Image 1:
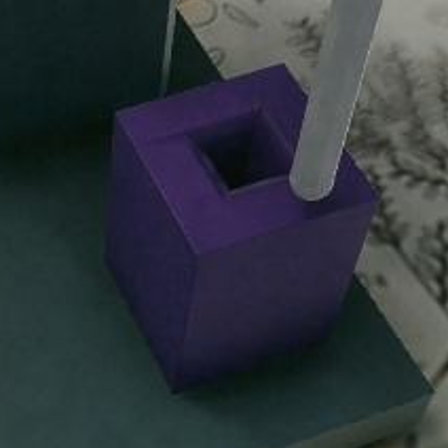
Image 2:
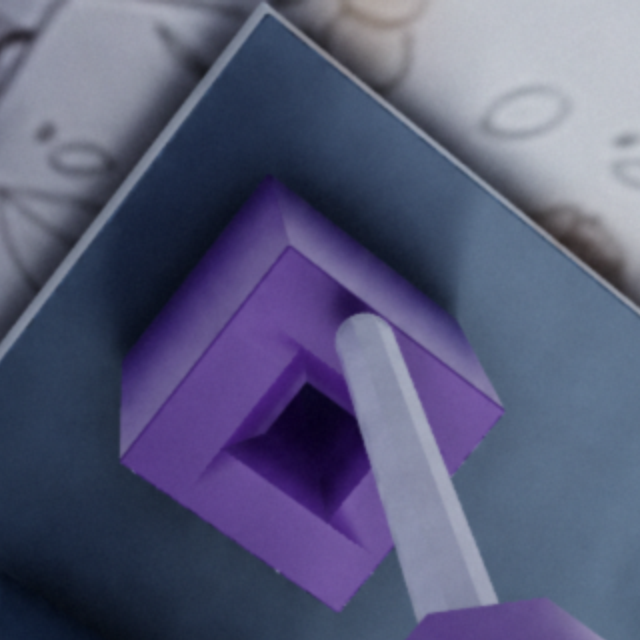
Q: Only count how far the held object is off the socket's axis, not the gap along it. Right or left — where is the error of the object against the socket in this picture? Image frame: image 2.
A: Right
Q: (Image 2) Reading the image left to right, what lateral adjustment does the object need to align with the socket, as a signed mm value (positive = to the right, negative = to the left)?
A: -6.9 mm
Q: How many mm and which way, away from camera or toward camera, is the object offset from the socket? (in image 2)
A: 8.8 mm toward the camera.
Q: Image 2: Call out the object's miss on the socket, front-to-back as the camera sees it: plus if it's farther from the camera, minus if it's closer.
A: -8.8 mm
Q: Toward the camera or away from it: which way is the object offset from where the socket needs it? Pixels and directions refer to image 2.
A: Toward
